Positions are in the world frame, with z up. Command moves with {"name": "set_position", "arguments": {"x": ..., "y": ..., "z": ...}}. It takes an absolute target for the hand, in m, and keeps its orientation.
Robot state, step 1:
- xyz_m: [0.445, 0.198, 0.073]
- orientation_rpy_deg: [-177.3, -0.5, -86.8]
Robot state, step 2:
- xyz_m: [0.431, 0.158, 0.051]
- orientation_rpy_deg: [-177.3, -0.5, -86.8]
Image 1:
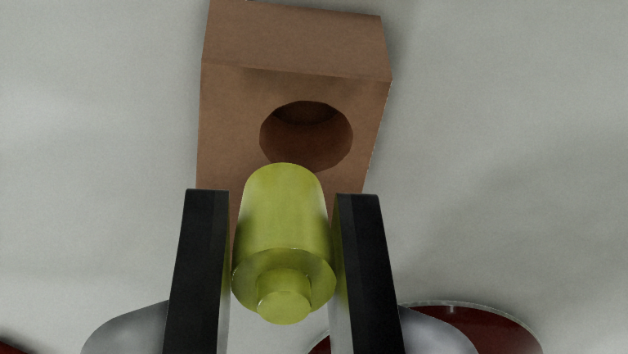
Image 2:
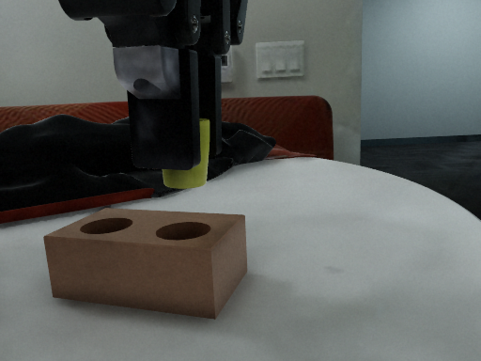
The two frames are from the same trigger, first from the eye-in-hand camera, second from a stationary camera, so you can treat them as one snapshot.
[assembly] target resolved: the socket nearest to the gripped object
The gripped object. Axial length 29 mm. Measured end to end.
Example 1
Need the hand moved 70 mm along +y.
{"name": "set_position", "arguments": {"x": 0.431, "y": 0.228, "z": 0.051}}
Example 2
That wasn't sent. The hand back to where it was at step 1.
{"name": "set_position", "arguments": {"x": 0.445, "y": 0.198, "z": 0.073}}
